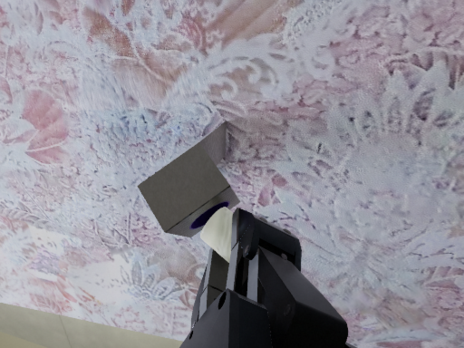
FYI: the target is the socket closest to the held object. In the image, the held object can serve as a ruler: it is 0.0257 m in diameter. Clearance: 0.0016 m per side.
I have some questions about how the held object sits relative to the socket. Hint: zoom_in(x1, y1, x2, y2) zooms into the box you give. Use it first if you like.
zoom_in(150, 160, 250, 260)
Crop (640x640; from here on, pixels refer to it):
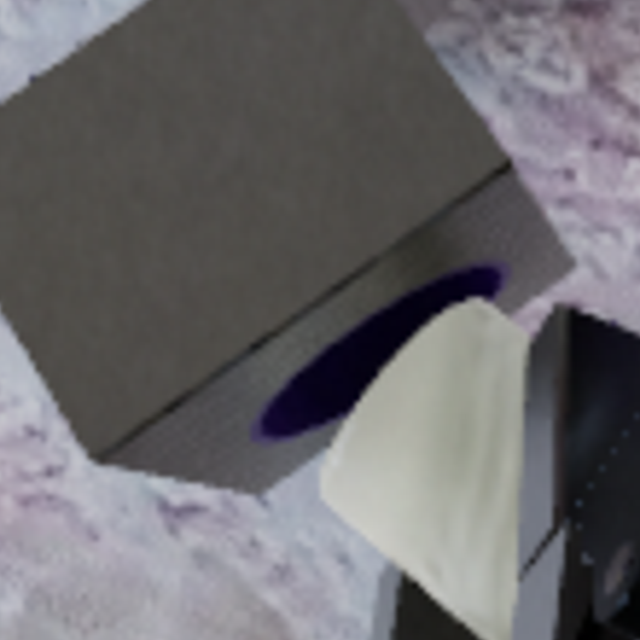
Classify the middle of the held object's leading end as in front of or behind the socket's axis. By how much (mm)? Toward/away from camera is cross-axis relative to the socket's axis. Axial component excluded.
Unclear from this view: somewhere between 3.0 mm in front and 8.0 mm behind. A closer look or another angle would help.
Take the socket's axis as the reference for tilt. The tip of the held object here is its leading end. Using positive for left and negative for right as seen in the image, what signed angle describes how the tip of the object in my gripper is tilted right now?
16°
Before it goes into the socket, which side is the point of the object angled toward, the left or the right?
It's angled toward the left.
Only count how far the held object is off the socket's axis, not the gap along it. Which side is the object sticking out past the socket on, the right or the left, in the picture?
left
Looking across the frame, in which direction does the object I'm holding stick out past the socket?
To the left.
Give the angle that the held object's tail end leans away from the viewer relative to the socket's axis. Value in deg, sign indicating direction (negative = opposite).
-1
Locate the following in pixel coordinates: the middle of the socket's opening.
x=383, y=353
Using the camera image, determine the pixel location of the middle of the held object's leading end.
x=397, y=392
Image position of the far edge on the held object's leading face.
x=413, y=414
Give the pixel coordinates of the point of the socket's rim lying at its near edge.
x=362, y=322
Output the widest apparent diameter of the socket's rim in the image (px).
288
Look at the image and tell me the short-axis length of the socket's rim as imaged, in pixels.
68
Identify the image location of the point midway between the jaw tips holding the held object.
x=581, y=503
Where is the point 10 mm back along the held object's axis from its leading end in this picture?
x=472, y=454
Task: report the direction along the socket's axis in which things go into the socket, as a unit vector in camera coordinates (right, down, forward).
[-0.56, -0.77, 0.31]
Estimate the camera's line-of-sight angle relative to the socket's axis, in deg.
76
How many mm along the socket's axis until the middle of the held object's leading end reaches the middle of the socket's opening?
3.8 mm
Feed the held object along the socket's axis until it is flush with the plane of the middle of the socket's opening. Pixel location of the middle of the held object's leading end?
x=377, y=361
